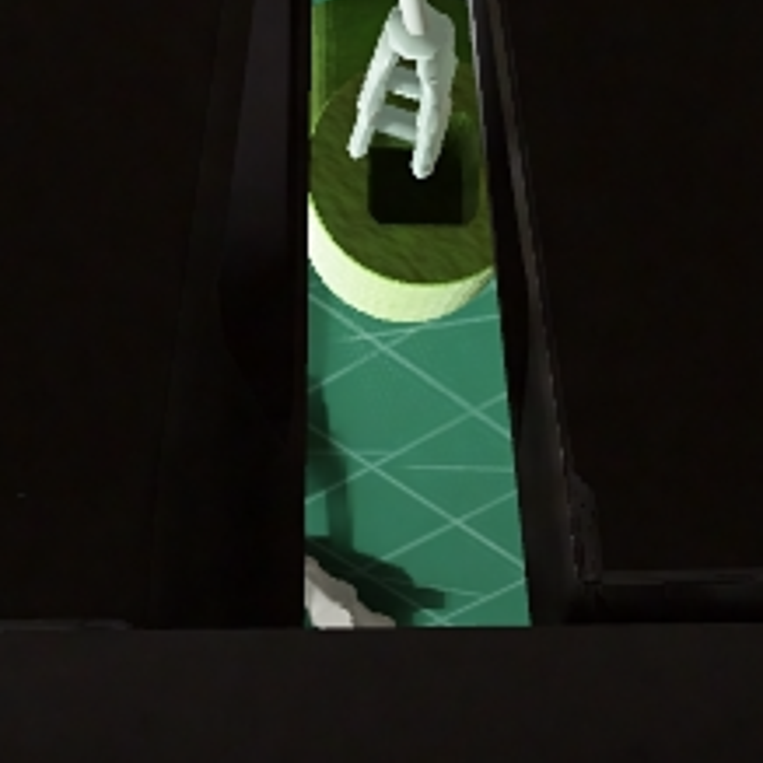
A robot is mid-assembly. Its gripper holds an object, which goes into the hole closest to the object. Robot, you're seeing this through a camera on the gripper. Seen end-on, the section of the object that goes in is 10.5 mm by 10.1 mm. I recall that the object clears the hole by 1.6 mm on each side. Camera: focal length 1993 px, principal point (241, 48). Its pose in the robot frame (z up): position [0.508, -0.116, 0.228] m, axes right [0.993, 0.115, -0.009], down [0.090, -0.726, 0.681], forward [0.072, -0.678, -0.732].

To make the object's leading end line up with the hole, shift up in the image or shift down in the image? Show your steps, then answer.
Leading end at (398, 137), hole at (424, 168)
Gap along the axis ≈ 9.9 mm
Pushed straight in, it lands at (393, 154)
Its miss has a component of 14.1 px up in the image
Scale that way ≈ 8.19 px/mm
Offset = 14.1 / 8.19 = 1.7 mm
So: down
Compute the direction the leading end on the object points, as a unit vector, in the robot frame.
[0.07, -0.90, -0.42]
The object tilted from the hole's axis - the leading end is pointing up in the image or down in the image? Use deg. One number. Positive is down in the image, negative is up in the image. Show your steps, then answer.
Leading end at (398, 137)
30 mm back along its center line: (428, 39)
If it were straight, that would be at (415, 78)
The difference has a component of 39.6 px up in the image
At about 9.6 px/mm, that's 39.6 / 9.6 = 4.1 mm
Its rear end leans asin(4.1 / 30) = 8° that way, so its leading end points down in the image
So: 8
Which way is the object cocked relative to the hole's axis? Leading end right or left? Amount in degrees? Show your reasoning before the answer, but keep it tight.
Leading end at (398, 137)
30 mm back along its center line: (428, 39)
If it were straight, that would be at (415, 78)
The difference has a component of 14.5 px right
At about 9.9 px/mm, that's 14.5 / 9.9 = 1.5 mm
Its rear end leans asin(1.5 / 30) = 3° that way, so its leading end points left
So: 3° left
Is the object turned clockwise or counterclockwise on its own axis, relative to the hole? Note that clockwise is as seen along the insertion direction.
clockwise
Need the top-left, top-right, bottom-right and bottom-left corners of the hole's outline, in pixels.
(369, 111), (479, 113), (479, 226), (368, 223)
